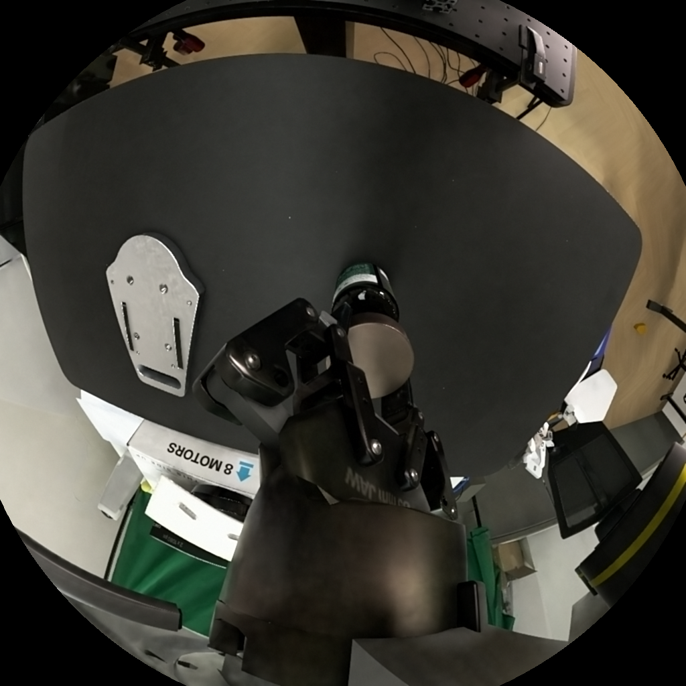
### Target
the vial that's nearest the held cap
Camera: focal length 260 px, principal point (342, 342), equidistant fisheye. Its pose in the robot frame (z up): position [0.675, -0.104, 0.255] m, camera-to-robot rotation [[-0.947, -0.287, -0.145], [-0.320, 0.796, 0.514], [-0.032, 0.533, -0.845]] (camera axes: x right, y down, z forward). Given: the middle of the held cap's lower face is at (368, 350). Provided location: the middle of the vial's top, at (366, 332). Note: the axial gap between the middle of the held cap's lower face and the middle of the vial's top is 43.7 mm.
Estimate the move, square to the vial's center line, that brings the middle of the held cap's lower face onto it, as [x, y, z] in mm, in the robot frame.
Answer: [-4.9, 9.9, 0.0]
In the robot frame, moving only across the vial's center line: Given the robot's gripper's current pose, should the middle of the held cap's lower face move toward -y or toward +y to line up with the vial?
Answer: +y
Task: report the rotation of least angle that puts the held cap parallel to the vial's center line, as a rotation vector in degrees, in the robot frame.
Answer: [-5, -2, 0]
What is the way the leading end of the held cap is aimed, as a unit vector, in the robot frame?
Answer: [-0.03, 0.09, -1.00]
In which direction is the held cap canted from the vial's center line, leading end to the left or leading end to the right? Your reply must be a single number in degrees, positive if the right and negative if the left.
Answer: -0.8
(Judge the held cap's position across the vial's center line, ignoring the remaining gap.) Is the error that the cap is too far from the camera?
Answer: No
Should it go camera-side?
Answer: No.
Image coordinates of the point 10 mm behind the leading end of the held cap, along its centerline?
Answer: (369, 357)
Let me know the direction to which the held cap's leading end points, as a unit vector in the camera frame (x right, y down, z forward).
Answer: [0.03, -0.45, 0.89]
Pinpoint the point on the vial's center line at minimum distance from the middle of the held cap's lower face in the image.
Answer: (369, 363)
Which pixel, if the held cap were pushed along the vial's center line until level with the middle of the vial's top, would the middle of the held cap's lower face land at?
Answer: (365, 320)
